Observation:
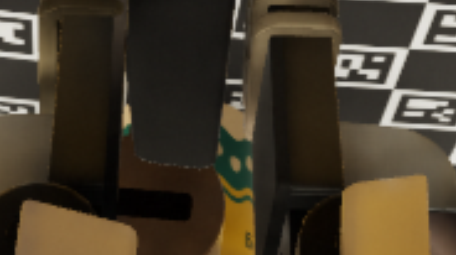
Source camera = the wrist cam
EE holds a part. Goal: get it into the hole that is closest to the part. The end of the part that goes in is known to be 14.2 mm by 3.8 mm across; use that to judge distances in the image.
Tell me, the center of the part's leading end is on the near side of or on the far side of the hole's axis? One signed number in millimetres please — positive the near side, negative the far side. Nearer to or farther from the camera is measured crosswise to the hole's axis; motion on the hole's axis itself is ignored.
-0.6
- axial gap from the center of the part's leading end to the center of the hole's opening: 17.4 mm
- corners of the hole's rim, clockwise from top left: [101, 185], [193, 193], [190, 221], [97, 213]
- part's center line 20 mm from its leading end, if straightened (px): [178, 99]
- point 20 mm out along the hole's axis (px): [145, 153]
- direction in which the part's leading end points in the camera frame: [-0.05, 0.52, 0.86]
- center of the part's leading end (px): [176, 157]
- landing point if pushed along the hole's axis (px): [175, 200]
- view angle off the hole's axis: 22°
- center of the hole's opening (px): [145, 203]
